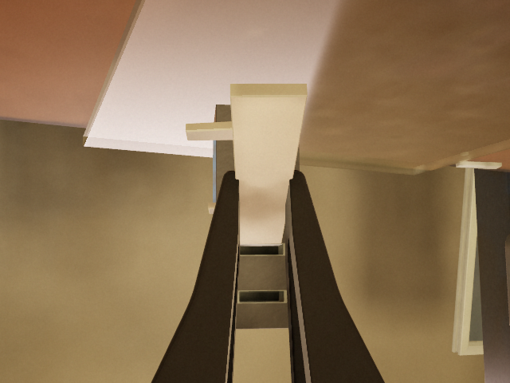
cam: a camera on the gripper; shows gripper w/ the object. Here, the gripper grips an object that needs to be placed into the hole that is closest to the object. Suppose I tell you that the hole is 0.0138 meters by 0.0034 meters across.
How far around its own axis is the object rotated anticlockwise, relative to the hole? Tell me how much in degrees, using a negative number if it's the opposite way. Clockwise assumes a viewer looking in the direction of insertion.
-1
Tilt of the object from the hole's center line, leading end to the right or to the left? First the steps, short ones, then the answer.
Leading end at (260,240)
50 mm back along its center line: (261,174)
If it were straight, that would be at (285,224)
The difference has a component of 22.4 px to the left
At about 4.42 px/mm, that's 22.4 / 4.42 = 5.1 mm
Its back end leans asin(5.1 / 50) = 6° that way, so its leading end points to the right
So: Right
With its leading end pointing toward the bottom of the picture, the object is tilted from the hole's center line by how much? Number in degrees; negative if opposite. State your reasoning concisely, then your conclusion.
Leading end at (260,240)
50 mm back along its center line: (261,174)
If it were straight, that would be at (285,224)
The difference has a component of 50.4 px toward the top of the picture
At about 4.41 px/mm, that's 50.4 / 4.41 = 11.4 mm
Its back end leans asin(11.4 / 50) = 13° that way, so its leading end points toward the bottom of the picture
So: 13
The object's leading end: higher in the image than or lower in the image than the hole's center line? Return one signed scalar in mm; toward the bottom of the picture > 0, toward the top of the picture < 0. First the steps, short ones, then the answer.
Leading end at (260,240), hole at (261,249)
Gap along the axis ≈ 1.2 mm
Pushed straight in, it lands at (260,240)
Its miss has a component of 9.1 px toward the top of the picture
Scale that way ≈ 3.24 px/mm
Offset = 9.1 / 3.24 = 2.8 mm
So: -2.8
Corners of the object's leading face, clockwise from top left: (239,236), (281,235), (281,243), (239,244)
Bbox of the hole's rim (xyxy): [239, 243, 283, 255]
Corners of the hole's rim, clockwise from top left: (239,244), (283,243), (283,254), (239,255)
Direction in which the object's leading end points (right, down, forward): [0.00, 0.38, 0.93]
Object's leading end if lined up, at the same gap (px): (261,249)
